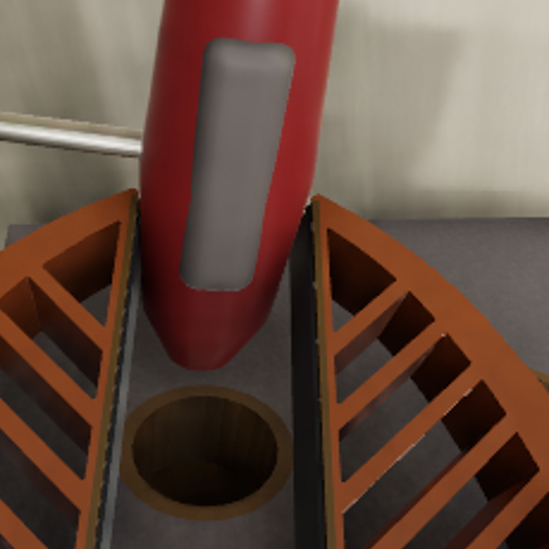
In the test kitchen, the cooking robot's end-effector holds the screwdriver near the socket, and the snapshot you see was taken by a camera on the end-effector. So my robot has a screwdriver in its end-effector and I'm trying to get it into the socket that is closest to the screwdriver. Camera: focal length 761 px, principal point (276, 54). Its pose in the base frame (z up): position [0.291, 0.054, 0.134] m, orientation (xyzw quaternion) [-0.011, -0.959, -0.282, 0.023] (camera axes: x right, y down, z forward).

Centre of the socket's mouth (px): (205, 447)
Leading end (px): (199, 351)
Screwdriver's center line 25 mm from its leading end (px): (215, 249)
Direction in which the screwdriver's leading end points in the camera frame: [-0.15, 0.83, 0.53]
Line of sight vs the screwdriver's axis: 36°
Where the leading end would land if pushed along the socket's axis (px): (194, 393)

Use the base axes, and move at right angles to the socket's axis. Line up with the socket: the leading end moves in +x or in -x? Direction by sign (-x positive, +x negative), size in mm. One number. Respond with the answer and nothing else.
2

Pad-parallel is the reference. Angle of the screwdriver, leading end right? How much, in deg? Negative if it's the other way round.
-2

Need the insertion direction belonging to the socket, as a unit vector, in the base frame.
[0.14, 0.99, 0.00]

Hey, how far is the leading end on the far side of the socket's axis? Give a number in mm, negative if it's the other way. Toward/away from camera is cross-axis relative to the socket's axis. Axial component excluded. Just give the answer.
10

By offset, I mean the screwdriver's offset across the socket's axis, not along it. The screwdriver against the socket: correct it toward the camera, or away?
toward the camera

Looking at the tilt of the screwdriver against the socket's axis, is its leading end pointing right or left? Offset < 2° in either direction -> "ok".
ok

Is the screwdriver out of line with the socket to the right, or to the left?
left

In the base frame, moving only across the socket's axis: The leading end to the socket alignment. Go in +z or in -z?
+z

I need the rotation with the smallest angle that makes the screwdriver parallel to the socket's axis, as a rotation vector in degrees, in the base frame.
[0, 0, 1]
